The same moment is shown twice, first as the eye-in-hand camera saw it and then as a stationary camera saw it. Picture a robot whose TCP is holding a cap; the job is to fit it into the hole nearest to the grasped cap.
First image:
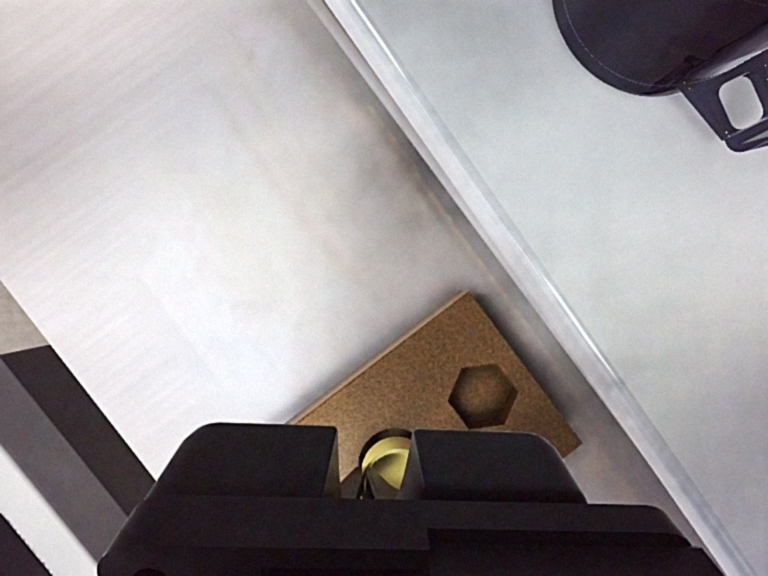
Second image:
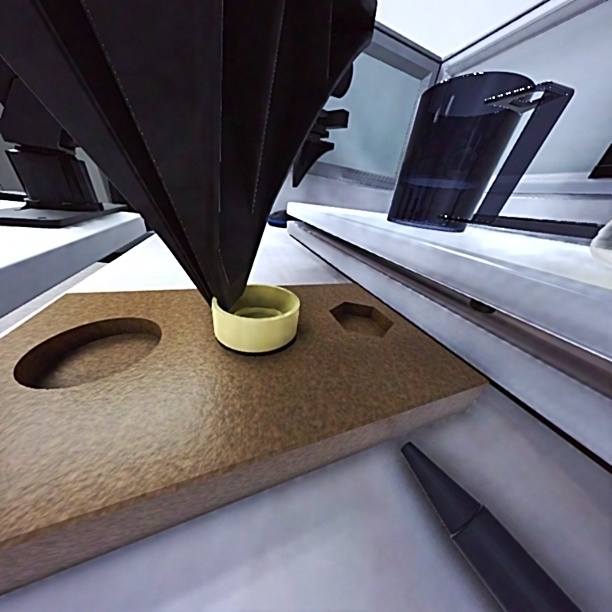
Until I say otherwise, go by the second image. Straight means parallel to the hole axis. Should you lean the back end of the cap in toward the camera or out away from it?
toward

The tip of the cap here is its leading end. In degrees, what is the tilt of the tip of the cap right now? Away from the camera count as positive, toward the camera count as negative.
-2.3°

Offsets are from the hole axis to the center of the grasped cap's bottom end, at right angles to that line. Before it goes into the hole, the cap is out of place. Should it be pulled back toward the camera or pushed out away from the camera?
Pushed out

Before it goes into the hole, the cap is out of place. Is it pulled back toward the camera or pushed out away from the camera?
Pulled back

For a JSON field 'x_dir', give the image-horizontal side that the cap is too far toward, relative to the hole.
left
